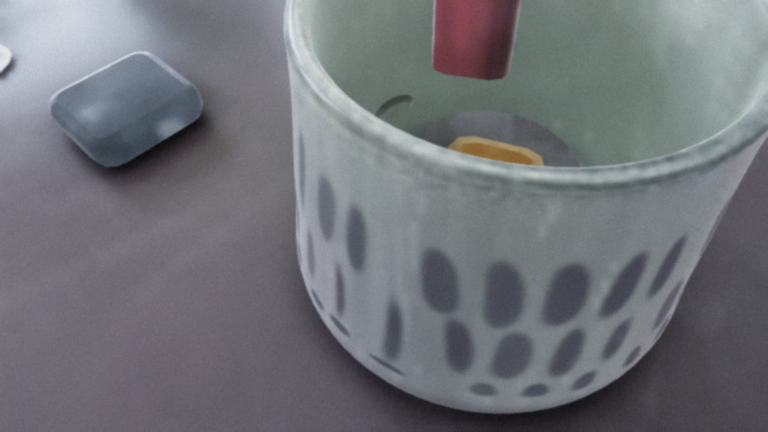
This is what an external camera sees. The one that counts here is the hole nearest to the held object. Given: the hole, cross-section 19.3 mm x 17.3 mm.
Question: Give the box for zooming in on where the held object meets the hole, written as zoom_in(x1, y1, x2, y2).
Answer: zoom_in(310, 0, 580, 270)
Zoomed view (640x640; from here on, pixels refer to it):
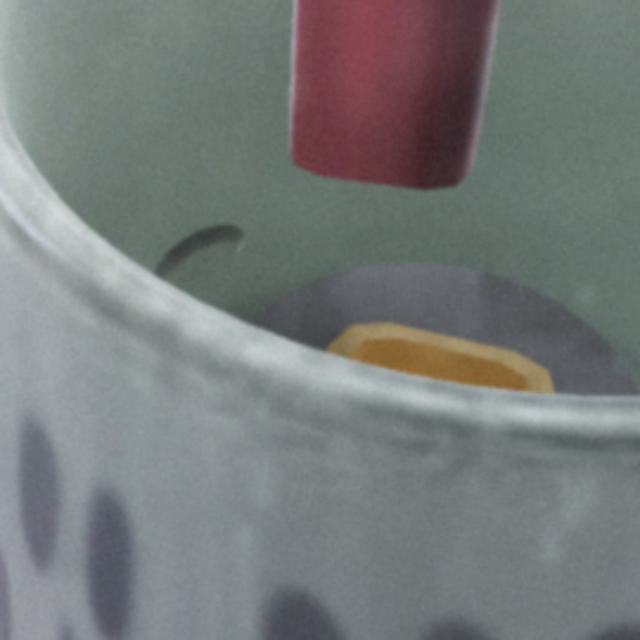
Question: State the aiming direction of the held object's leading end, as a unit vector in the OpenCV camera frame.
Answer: [0.03, 0.63, 0.77]
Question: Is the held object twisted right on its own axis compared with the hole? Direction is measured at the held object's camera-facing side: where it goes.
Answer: yes
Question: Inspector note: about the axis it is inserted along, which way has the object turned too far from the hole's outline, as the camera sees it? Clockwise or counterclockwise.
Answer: counterclockwise
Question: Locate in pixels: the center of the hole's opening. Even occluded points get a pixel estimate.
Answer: (428, 408)
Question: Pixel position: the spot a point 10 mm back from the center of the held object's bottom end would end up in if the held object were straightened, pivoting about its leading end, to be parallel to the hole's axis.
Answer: (398, 37)
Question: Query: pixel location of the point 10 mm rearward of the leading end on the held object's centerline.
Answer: (395, 35)
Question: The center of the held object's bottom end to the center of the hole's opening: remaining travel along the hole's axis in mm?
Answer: 24.6 mm
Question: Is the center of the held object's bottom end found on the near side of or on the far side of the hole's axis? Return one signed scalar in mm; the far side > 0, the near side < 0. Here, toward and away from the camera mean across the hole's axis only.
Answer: +9.8
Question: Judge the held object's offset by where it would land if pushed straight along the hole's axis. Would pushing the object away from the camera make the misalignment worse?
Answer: Yes
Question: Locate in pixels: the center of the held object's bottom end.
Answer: (385, 134)
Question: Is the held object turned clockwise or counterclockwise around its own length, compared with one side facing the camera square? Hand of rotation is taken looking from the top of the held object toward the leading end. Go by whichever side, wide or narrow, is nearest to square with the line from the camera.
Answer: clockwise
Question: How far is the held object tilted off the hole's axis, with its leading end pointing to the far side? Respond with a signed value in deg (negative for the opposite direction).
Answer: -1
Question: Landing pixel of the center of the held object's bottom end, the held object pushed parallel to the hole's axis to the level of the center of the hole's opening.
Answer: (361, 329)
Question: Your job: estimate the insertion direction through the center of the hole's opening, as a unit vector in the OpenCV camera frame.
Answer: [0.01, 0.62, 0.79]
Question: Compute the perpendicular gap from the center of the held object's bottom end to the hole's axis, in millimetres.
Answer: 12.6
